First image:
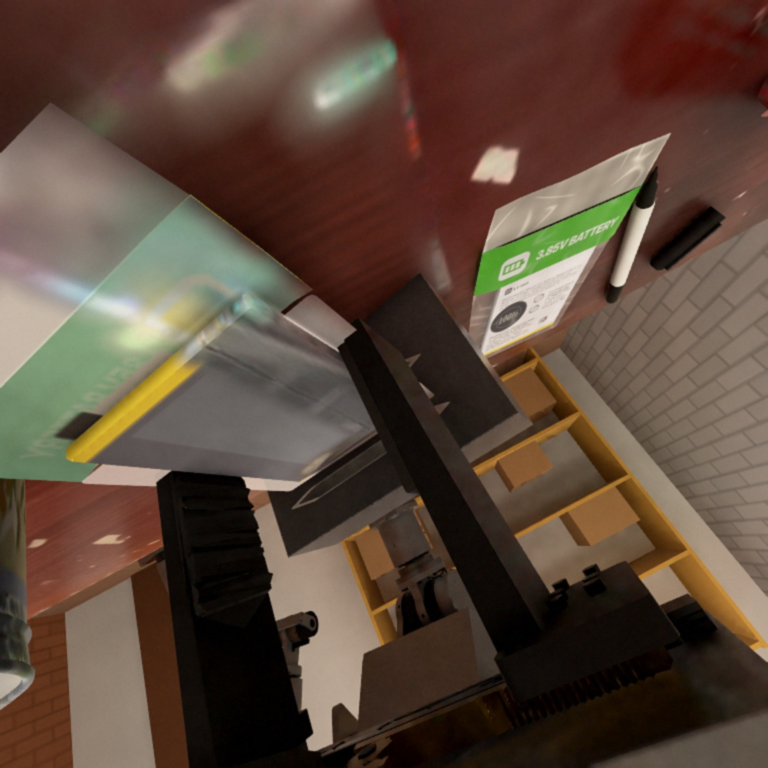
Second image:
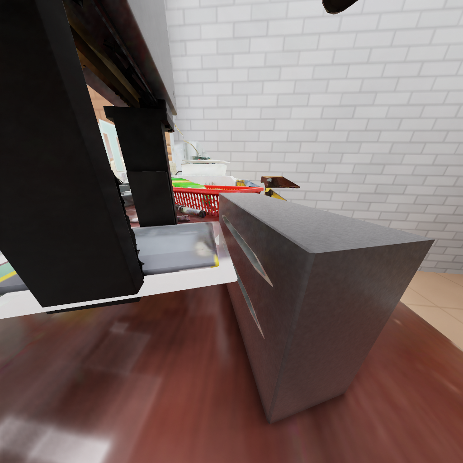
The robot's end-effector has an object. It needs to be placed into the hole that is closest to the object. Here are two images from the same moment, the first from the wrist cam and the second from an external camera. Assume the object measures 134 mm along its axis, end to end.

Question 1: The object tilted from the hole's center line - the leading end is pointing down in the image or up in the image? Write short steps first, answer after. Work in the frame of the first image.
Leading end at [360, 445]
50 mm back along its center line: [280, 424]
If it were straight, that would be at [278, 436]
The difference has a component of 12.6 px up in the image
At about 3.06 px/mm, that's 12.6 / 3.06 = 4.1 mm
Its tail end leans asin(4.1 / 50) = 5° that way, so its leading end points down in the image
Answer: Down
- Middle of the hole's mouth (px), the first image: [364, 459]
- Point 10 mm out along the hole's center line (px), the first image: [351, 458]
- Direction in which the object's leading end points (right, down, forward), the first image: [0.47, 0.28, 0.83]
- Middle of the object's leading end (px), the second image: [225, 238]
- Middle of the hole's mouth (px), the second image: [235, 233]
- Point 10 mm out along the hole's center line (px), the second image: [219, 235]
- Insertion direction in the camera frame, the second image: [0.97, -0.06, 0.23]
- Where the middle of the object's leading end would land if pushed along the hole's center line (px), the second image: [233, 238]
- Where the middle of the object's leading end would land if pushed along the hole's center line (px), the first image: [366, 446]
